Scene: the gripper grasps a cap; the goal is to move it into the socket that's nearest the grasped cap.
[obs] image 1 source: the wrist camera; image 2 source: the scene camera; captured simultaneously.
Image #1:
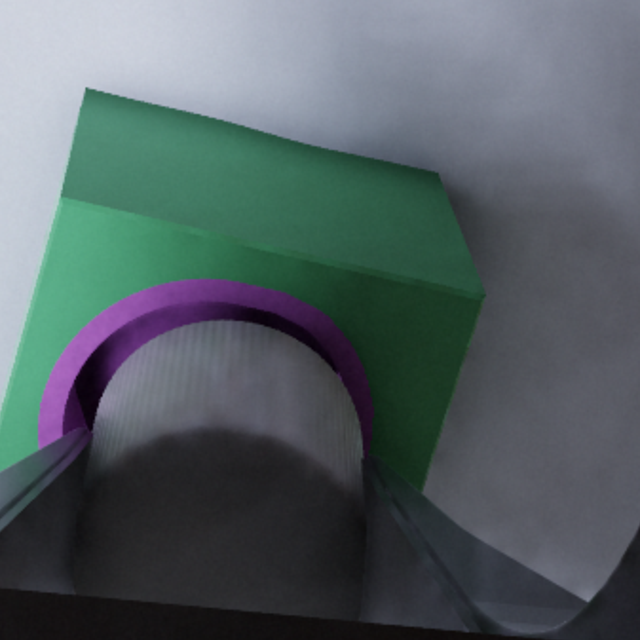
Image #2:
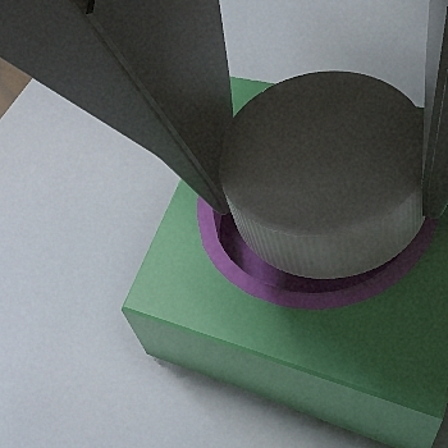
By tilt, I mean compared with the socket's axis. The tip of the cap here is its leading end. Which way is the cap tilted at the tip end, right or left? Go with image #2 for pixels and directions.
Right
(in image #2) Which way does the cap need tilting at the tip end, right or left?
Left
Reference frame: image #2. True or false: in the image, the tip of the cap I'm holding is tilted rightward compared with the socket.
True
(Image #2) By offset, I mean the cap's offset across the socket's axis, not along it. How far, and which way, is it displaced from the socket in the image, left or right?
3.6 mm right
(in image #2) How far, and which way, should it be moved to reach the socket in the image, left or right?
3.6 mm left
